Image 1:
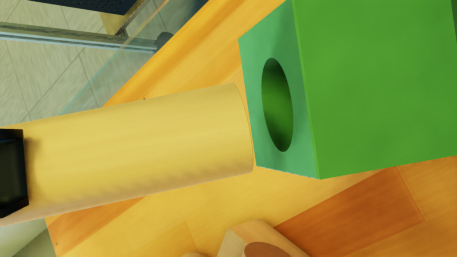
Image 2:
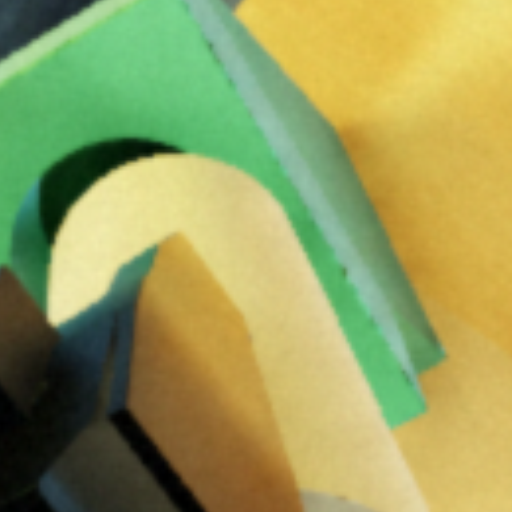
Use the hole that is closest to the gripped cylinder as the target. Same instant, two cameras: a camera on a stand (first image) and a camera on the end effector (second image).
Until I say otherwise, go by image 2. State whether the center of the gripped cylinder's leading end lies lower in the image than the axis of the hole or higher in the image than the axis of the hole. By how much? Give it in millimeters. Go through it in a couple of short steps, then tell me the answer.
Leading end at [175, 276], hole at [130, 258]
Gap along the axis ≈ 11.9 mm
Pushed straight in, it lands at [178, 251]
Its miss has a component of 7.4 px toward the top of the picture
Scale that way ≈ 7.79 px/mm
Offset = 7.4 / 7.79 = 0.9 mm
Answer: Higher, 0.9 mm
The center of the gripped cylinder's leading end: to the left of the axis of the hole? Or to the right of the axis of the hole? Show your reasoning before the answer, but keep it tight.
Leading end at [175, 276], hole at [130, 258]
Gap along the axis ≈ 11.9 mm
Pushed straight in, it lands at [178, 251]
Its miss has a component of 47.8 px right
Scale that way ≈ 8.04 px/mm
Offset = 47.8 / 8.04 = 5.9 mm
Answer: Right
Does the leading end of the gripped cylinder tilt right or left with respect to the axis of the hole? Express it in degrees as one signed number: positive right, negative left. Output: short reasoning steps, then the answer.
Leading end at [175, 276]
10 mm back along its center line: [181, 303]
If it were straight, that would be at [173, 300]
The difference has a component of 7.7 px right
At about 9.03 px/mm, that's 7.7 / 9.03 = 0.9 mm
Its tail end leans asin(0.9 / 10) = 5° that way, so its leading end points left
Answer: -5
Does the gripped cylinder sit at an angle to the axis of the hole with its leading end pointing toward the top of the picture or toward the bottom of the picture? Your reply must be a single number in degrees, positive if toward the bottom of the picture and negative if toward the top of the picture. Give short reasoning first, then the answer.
Leading end at [175, 276]
10 mm back along its center line: [181, 303]
If it were straight, that would be at [173, 300]
The difference has a component of 3.3 px toward the bottom of the picture
At about 8.66 px/mm, that's 3.3 / 8.66 = 0.4 mm
Its tail end leans asin(0.4 / 10) = 2° that way, so its leading end points toward the top of the picture
Answer: -2
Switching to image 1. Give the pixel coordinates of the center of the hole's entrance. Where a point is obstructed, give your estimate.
[276, 105]
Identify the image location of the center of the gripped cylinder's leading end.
[241, 127]
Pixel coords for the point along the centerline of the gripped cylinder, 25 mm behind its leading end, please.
[163, 143]
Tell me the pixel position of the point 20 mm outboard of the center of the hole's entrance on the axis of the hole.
[215, 113]
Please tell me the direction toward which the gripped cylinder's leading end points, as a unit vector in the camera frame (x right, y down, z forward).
[0.97, -0.20, 0.13]
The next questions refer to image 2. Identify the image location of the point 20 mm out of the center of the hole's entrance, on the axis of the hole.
[120, 302]
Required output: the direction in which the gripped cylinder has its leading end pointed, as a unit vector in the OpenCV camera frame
[-0.01, -0.29, 0.96]
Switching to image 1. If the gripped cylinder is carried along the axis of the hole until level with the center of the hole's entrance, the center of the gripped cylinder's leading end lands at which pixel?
[276, 122]
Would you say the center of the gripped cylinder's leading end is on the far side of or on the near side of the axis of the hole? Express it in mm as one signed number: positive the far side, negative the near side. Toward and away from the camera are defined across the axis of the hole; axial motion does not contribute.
2.3
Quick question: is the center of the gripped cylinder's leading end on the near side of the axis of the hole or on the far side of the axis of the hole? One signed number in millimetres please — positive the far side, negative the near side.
2.3
